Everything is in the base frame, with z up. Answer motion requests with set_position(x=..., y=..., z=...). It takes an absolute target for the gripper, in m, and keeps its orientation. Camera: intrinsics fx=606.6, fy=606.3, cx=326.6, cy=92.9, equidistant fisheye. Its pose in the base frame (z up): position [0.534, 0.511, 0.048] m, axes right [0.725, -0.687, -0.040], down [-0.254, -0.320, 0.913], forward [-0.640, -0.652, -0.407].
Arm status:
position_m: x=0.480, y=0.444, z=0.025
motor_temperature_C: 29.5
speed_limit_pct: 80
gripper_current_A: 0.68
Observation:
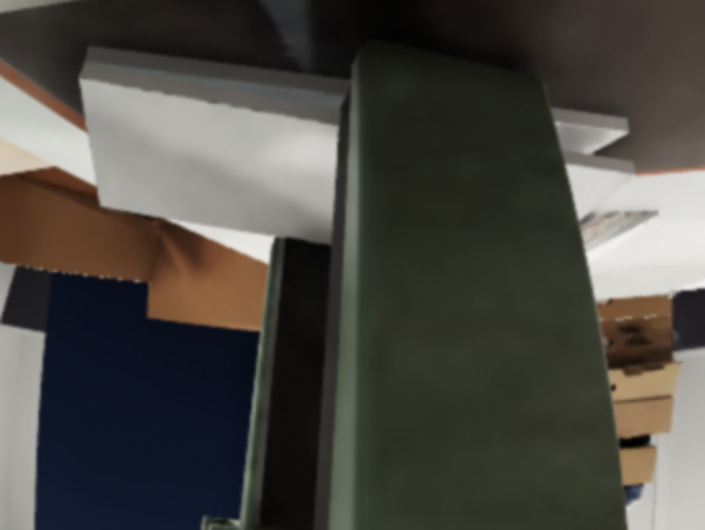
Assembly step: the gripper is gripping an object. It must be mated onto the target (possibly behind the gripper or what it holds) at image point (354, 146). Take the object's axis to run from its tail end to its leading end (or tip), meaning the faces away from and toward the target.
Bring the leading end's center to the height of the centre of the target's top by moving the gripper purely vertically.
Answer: set_position(x=0.480, y=0.444, z=0.019)
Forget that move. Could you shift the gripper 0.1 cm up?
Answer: set_position(x=0.480, y=0.444, z=0.026)
